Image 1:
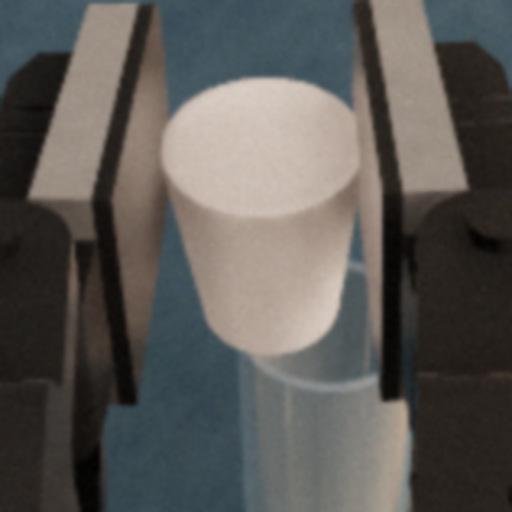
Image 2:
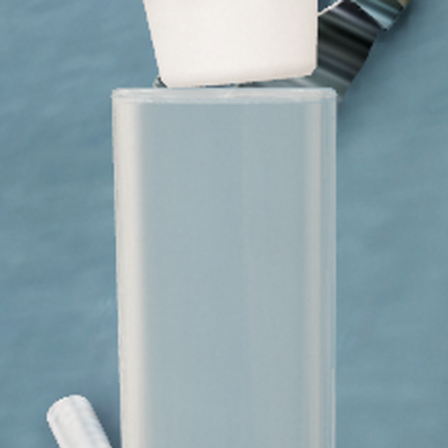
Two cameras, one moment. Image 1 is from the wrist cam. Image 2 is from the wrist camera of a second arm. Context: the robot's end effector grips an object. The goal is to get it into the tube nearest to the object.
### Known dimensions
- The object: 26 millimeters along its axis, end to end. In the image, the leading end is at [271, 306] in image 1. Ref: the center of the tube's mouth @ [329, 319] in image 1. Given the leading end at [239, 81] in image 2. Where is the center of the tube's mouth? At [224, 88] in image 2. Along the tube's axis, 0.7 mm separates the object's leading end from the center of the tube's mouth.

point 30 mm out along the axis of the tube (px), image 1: [333, 109]
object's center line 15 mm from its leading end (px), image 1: [266, 217]
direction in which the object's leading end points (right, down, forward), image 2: [0.09, 0.98, 0.19]
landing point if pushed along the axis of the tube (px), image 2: [239, 88]
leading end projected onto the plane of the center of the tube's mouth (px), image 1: [271, 311]
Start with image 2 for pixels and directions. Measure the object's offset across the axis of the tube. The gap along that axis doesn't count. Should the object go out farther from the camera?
No
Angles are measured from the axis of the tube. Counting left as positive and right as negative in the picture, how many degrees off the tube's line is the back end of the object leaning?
5.1°
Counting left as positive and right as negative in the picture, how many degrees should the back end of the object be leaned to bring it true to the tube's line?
-5.1°
